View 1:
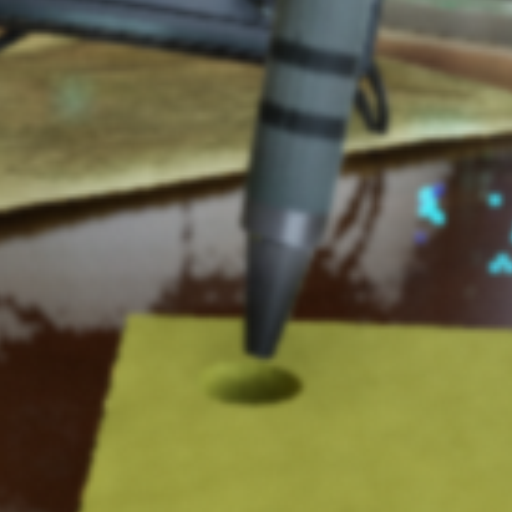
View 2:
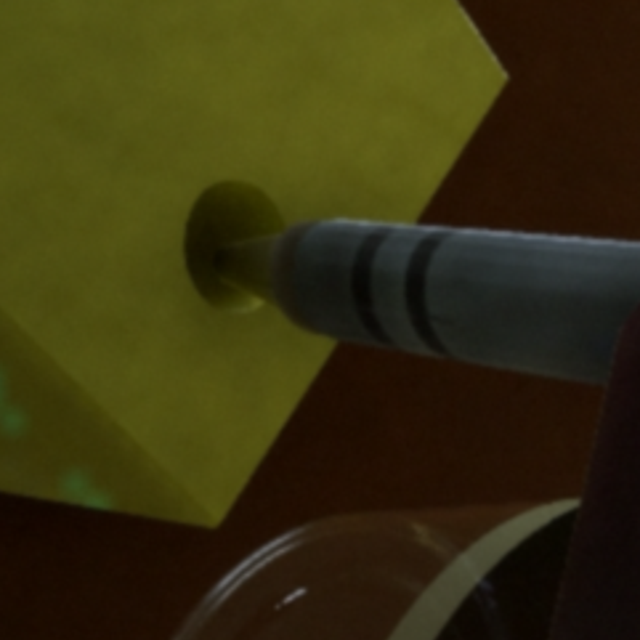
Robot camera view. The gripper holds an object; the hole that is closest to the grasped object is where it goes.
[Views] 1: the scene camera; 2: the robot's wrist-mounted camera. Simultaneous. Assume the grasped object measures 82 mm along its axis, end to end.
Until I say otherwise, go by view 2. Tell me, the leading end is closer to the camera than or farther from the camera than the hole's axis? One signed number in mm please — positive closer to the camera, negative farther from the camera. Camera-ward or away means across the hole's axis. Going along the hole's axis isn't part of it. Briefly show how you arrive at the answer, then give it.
View 2: leading end at (227, 263), hole at (237, 245)
View 1: leading end at (257, 358), hole at (248, 383)
Let g be the gap along the axis, d the offset away from view 2's camera, and s the offset downward in view 2
s ≈ 1.3 mm
In view 2 it looks -0.6 mm out along the axis: 0.66 g + 0.75 d - 0.01 s = -0.6
In view 1 it looks 2.3 mm out along the axis: 0.9 g - 0.28 d + 0.33 s = 2.3
Solving: g = 1.4 mm, d = -2.1 mm
Answer: 2.1
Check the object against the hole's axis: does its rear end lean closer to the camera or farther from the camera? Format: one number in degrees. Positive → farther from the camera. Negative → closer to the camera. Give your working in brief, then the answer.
If it were straight, the object would be seen about 41° from end-on
It's seen about 30° from end-on
Its rear end leans 41 - 30 = 11° closer to the camera, so its leading end points farther from the camera
Answer: -11
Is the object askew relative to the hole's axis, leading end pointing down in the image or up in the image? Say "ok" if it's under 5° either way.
ok
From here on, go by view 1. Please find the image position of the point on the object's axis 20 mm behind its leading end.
(298, 146)
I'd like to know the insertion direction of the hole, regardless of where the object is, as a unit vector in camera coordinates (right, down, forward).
[-0.01, 0.91, 0.42]
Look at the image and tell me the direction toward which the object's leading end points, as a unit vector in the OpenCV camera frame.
[-0.16, 0.94, 0.29]
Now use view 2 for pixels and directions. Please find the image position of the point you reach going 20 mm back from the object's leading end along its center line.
(390, 280)
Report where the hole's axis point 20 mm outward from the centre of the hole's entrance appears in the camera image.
(446, 255)
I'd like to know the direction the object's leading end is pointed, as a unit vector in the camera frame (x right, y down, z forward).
[-0.71, -0.01, 0.70]
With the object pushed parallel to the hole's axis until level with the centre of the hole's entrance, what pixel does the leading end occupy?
(213, 262)
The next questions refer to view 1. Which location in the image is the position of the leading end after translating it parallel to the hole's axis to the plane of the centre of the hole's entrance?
(257, 372)
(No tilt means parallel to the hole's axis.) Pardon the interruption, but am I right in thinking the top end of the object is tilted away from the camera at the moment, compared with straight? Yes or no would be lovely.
Yes
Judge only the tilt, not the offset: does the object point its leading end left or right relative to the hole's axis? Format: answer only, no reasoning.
left
